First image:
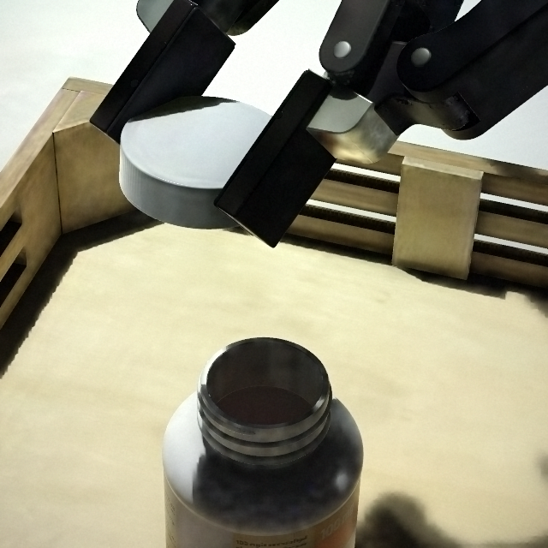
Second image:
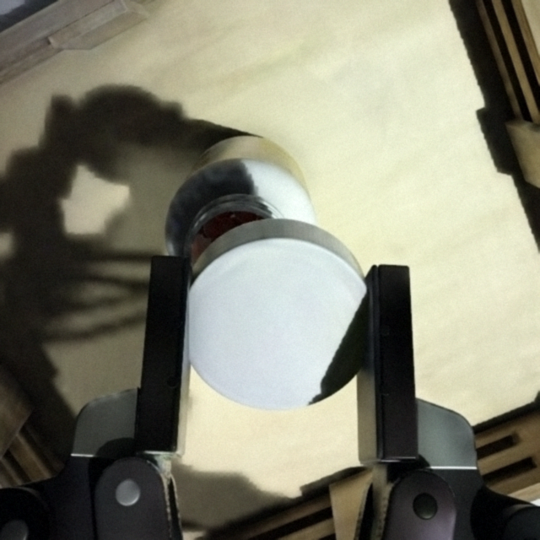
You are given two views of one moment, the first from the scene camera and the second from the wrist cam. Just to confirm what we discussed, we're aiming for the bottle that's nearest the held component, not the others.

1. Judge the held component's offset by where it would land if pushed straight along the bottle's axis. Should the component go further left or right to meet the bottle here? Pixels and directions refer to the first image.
right

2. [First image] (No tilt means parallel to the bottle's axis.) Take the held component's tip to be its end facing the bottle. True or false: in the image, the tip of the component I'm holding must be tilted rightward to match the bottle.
True

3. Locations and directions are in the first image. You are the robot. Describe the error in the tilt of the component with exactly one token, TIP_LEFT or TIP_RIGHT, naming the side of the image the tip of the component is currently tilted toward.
TIP_LEFT

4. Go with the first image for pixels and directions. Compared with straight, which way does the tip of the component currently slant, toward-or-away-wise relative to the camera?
Toward the camera
